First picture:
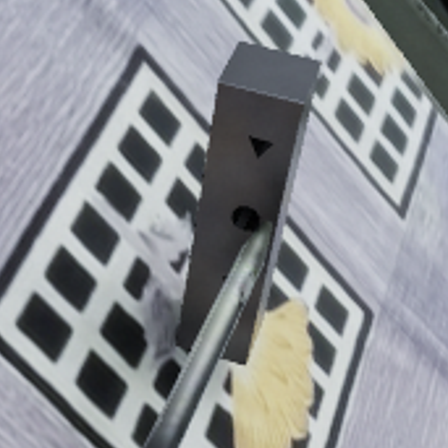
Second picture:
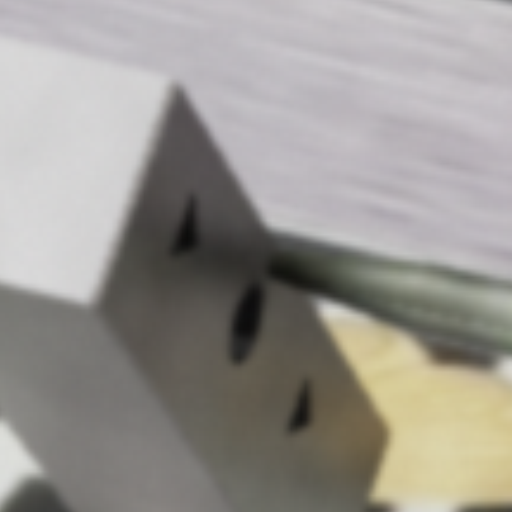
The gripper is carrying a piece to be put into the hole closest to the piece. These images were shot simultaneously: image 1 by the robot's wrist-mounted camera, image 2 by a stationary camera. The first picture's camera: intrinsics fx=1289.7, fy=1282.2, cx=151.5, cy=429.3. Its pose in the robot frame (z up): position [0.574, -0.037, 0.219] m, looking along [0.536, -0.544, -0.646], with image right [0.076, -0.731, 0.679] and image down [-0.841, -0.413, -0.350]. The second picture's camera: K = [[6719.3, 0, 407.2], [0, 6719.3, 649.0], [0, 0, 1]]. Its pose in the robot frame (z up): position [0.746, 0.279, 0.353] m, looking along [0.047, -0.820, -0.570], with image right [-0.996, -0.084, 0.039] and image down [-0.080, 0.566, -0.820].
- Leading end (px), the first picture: [267, 224]
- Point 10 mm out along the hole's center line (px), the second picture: [355, 350]
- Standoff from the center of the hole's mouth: 1 mm
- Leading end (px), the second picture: [273, 264]
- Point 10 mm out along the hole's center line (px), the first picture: [235, 242]
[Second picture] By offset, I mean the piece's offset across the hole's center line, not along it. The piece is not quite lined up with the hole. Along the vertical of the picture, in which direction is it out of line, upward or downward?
Upward
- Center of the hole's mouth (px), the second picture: [246, 323]
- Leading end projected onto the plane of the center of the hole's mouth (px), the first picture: [268, 223]
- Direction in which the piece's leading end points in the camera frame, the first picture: [0.30, -0.59, 0.75]
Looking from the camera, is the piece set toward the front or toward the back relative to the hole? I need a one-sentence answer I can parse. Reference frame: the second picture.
It is set toward the back.
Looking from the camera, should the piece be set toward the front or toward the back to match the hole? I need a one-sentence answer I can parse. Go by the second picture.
It should be set toward the front.
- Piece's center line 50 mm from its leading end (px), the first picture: [212, 333]
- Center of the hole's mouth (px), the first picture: [245, 218]
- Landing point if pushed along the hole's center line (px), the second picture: [266, 262]
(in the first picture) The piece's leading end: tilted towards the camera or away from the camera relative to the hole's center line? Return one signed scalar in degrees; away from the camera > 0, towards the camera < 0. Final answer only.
6
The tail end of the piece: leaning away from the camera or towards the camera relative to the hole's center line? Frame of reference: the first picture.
Towards
